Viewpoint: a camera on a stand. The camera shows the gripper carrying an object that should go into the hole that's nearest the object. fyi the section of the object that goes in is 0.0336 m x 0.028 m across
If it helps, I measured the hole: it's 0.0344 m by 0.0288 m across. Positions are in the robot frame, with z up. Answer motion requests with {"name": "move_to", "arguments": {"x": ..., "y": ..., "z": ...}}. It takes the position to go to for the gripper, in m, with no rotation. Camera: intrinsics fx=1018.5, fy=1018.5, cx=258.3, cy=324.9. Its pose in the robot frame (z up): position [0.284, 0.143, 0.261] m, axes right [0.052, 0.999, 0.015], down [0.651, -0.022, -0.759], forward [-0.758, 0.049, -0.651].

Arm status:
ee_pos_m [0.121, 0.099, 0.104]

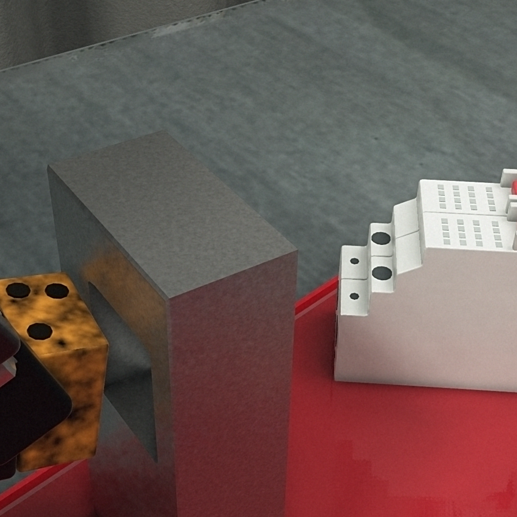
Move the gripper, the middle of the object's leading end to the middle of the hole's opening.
{"name": "move_to", "arguments": {"x": 0.126, "y": 0.109, "z": 0.106}}
